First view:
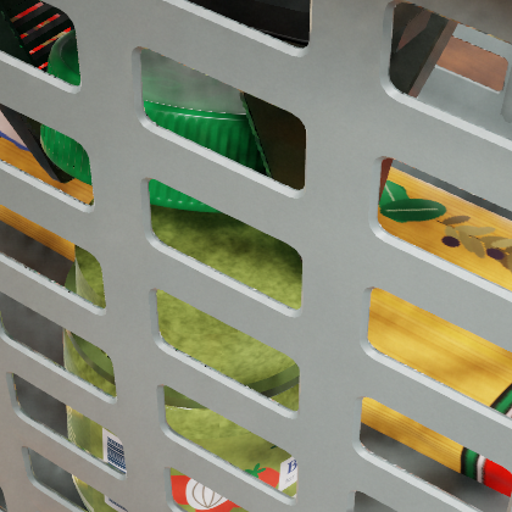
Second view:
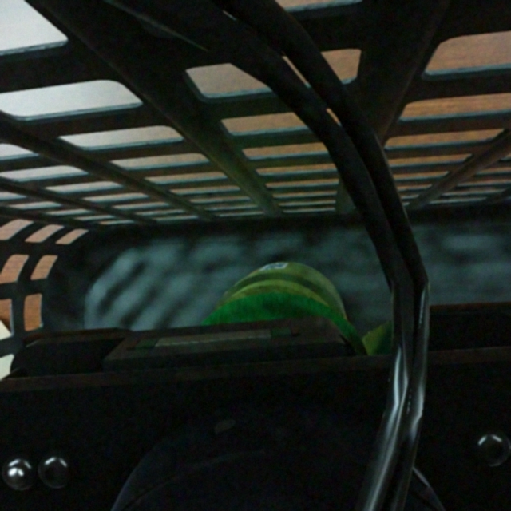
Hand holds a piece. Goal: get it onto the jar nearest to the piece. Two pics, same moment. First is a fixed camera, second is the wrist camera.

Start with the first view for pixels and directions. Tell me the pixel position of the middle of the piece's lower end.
(197, 150)

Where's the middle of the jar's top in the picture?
(208, 238)

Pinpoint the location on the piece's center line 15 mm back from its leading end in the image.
(205, 85)

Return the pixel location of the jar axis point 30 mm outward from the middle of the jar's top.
(212, 134)

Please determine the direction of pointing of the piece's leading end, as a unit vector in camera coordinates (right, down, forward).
[-0.15, 0.93, 0.35]

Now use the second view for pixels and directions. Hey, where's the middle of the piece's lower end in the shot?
(274, 377)

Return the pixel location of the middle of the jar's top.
(271, 357)

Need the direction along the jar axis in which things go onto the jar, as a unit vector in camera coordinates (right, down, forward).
[0.15, -0.06, 0.99]

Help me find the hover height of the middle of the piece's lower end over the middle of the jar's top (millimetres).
23.5 mm

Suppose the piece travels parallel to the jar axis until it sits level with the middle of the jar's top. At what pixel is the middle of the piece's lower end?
(280, 358)

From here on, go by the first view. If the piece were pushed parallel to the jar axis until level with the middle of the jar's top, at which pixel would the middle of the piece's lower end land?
(195, 231)

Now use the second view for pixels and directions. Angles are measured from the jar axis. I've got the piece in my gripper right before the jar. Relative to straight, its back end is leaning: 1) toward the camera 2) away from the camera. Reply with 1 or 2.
2

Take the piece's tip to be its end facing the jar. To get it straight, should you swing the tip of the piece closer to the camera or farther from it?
farther

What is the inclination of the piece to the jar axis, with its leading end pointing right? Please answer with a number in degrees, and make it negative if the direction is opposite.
-12.2

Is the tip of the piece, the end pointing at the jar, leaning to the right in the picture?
No
